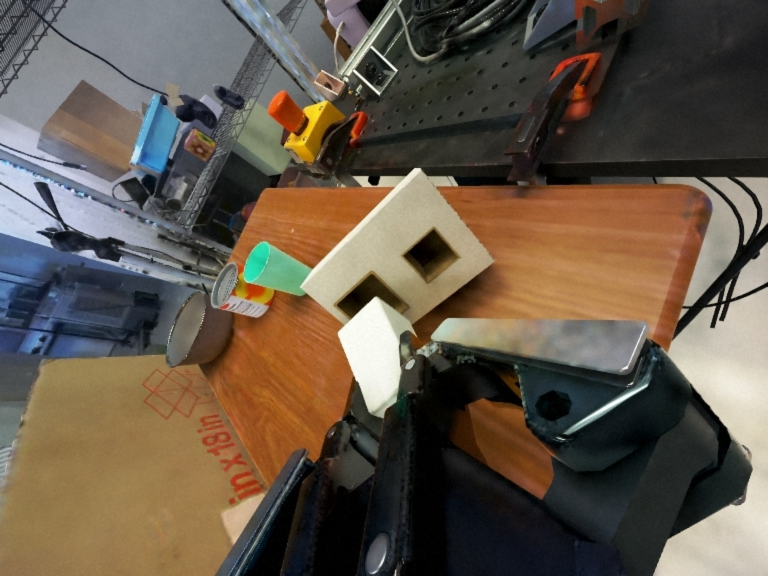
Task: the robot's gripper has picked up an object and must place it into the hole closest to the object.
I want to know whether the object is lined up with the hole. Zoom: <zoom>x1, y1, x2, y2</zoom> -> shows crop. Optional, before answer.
<zoom>260, 260, 420, 420</zoom>
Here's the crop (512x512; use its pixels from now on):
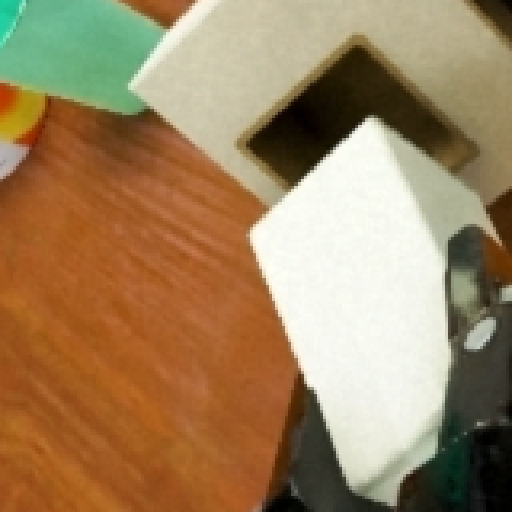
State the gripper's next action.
Swing the object's tail end 20° to the left and 8° nearer to the camera, pivoting on its leading end. Shift the object 3.1 mm to the left and 3.2 mm nearer to the camera. Then push it straight in.
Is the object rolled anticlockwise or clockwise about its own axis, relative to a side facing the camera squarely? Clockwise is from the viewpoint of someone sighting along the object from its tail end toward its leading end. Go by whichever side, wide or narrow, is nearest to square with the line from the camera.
anticlockwise
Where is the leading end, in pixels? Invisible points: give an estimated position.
(365, 210)
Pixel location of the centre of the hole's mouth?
(357, 148)
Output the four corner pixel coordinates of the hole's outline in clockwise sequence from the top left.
(243, 144), (358, 41), (471, 151), (356, 242)
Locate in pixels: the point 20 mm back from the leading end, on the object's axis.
(397, 280)
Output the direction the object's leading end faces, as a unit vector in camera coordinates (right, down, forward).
[-0.32, -0.54, 0.78]
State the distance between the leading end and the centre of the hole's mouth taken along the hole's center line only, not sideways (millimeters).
19.8
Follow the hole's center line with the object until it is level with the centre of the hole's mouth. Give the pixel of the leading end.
(369, 161)
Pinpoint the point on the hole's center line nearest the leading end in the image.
(351, 195)
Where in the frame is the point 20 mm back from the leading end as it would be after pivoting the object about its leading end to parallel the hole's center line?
(360, 271)
